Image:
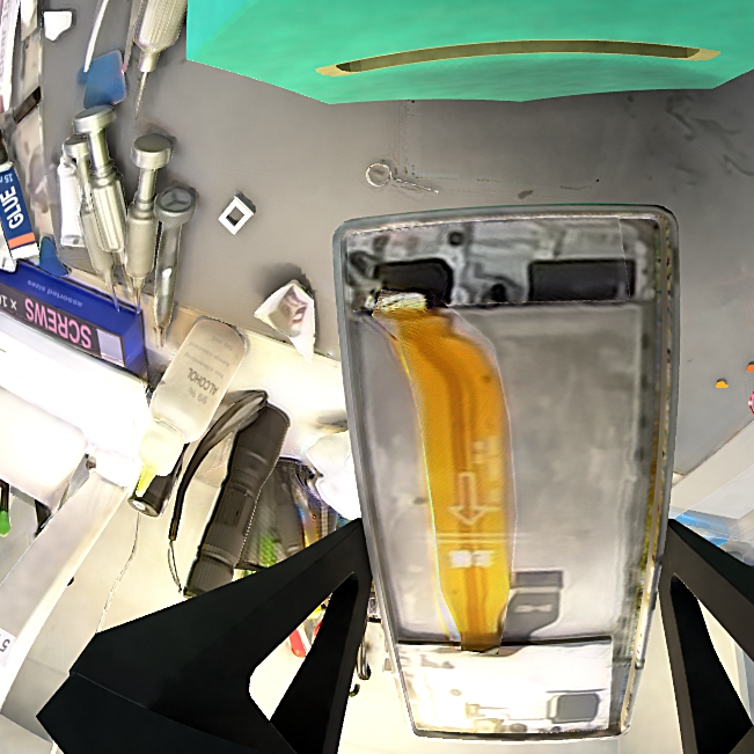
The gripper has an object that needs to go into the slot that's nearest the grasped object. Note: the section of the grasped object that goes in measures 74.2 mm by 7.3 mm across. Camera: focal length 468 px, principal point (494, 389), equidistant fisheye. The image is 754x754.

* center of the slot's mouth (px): (516, 47)
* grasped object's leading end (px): (502, 204)
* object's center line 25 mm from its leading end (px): (507, 322)
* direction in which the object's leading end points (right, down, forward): [-0.04, -0.97, -0.23]
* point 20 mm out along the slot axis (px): (521, 136)
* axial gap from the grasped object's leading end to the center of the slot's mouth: 34.3 mm
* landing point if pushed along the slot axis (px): (493, 48)
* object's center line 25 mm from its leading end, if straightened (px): (508, 318)
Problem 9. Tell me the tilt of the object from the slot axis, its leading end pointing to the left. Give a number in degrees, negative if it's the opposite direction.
-0.2
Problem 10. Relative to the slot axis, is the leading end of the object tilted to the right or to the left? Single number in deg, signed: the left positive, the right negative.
-0.2
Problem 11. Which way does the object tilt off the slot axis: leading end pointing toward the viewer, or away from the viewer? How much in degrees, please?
10.3° away
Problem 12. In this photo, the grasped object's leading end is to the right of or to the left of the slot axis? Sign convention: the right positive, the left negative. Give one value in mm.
-4.7
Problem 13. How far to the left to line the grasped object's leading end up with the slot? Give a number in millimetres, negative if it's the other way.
-4.7
